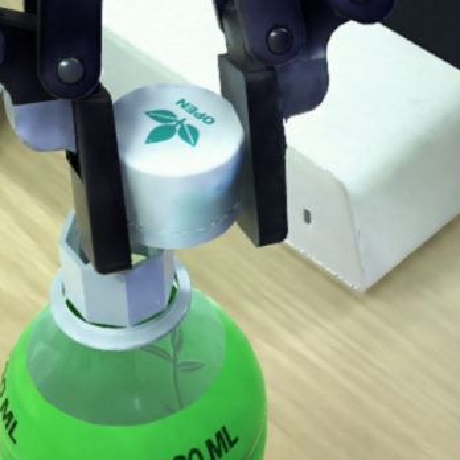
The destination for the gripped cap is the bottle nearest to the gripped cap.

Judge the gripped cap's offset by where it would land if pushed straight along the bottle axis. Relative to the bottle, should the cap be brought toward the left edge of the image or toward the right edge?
It should be brought toward the left edge.
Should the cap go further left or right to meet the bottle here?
left
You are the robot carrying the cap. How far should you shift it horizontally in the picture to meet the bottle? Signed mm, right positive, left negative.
-13 mm
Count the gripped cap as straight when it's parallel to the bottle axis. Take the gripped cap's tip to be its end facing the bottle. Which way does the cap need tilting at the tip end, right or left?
Right
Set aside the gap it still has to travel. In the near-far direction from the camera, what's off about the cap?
It's too far from the camera.
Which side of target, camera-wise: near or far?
Far.
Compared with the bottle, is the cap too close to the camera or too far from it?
Too far
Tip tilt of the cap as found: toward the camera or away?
As found, the tip is tilted 2.0° toward the camera.
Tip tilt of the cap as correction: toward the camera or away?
As correction, the tip should be tilted 2.0° away from the camera.
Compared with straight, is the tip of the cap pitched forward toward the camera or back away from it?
The tip is pitched forward toward the camera.
